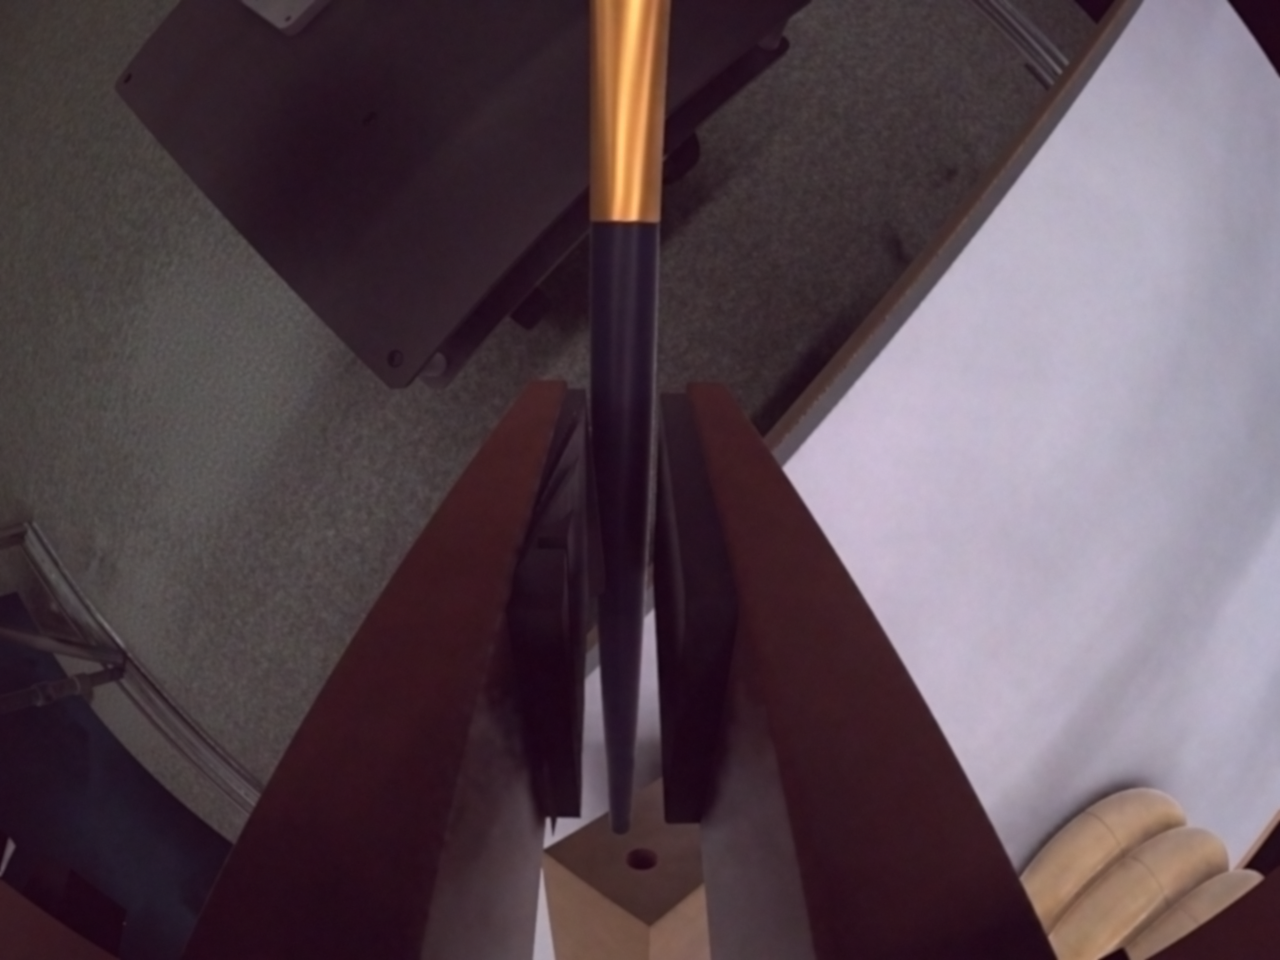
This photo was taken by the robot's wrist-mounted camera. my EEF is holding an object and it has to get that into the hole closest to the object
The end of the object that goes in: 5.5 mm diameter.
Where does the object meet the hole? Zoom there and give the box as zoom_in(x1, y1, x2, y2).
zoom_in(480, 700, 740, 960)
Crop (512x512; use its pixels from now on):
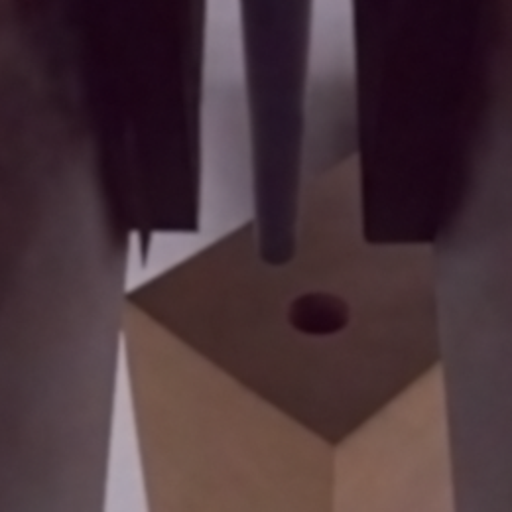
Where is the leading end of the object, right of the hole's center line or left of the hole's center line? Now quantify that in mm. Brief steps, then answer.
Leading end at [277, 256], hole at [318, 313]
Gap along the axis ≈ 12.4 mm
Pushed straight in, it lands at [278, 334]
Its miss has a component of 40.6 px left
Scale that way ≈ 9.1 px/mm
Offset = 40.6 / 9.1 = 4.5 mm
Answer: 4.5 mm left
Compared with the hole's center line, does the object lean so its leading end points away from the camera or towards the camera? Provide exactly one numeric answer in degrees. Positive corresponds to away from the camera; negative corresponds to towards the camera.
18
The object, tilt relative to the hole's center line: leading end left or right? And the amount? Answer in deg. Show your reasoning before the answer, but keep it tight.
Leading end at [277, 256]
30 mm back along its center line: [276, 86]
If it were straight, that would be at [273, 19]
The difference has a component of 4.2 px right
At about 11.3 px/mm, that's 4.2 / 11.3 = 0.4 mm
Its rear end leans asin(0.4 / 30) = 1° that way, so its leading end points left
Answer: 1 degree left
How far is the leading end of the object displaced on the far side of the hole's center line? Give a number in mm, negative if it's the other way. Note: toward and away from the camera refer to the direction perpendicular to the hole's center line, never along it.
-3.5
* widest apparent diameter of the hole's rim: 66 px
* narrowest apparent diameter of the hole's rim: 44 px
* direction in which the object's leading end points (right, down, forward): [-0.02, 0.90, 0.44]
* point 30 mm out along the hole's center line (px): [320, 106]
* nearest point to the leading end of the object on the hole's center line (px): [319, 235]
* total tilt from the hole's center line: 18 degrees
